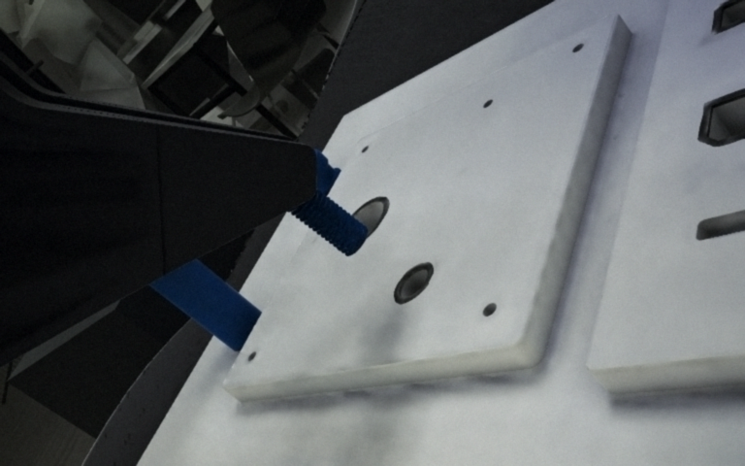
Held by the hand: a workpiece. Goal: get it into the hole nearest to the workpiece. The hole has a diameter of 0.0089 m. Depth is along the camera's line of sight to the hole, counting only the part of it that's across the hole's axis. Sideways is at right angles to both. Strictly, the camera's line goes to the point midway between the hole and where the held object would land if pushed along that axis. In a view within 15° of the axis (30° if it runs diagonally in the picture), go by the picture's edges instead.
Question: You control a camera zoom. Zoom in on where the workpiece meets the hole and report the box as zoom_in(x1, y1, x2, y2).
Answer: zoom_in(260, 160, 480, 380)
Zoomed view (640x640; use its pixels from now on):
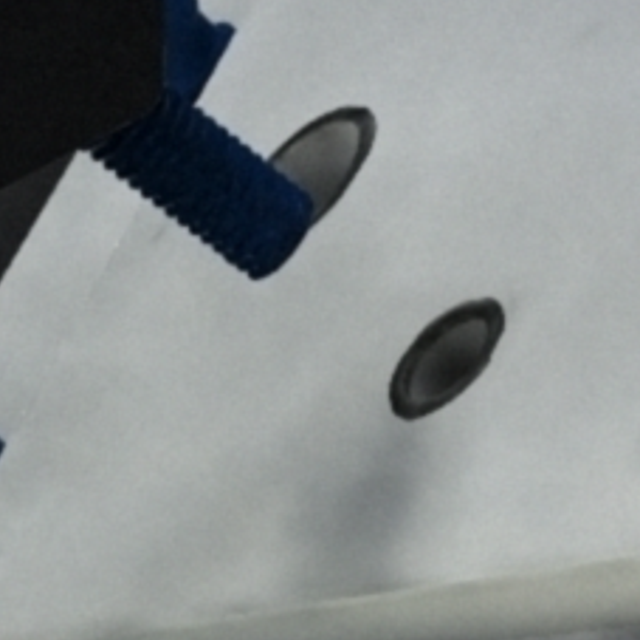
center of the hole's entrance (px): (445, 357)
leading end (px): (281, 237)
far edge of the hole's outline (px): (426, 339)
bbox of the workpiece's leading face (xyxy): [246, 194, 316, 280]
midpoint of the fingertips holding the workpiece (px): (129, 28)
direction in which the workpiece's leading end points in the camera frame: [0.72, 0.56, 0.41]
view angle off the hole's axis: 61 degrees
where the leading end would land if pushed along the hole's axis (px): (430, 378)

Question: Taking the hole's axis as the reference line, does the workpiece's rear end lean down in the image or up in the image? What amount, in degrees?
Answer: down, 5 degrees

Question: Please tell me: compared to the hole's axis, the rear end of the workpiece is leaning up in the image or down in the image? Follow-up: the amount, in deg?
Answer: down, 5 degrees
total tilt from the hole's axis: 5 degrees
